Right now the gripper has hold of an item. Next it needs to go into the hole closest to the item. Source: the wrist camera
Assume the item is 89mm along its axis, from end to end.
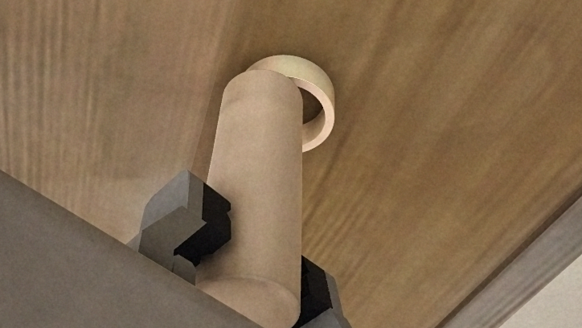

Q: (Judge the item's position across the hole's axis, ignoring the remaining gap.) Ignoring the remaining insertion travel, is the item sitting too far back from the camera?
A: No.

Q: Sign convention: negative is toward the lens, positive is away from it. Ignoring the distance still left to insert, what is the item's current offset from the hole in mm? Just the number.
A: -12

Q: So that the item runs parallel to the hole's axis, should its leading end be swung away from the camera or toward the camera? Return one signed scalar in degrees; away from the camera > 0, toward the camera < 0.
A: -1

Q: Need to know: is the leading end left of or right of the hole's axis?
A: left

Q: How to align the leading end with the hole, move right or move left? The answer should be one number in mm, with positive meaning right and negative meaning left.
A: 9
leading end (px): (262, 101)
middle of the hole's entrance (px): (283, 117)
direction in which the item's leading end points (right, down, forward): [0.02, -0.68, 0.73]
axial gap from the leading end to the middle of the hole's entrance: 7 mm
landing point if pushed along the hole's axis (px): (264, 90)
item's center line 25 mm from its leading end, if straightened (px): (256, 146)
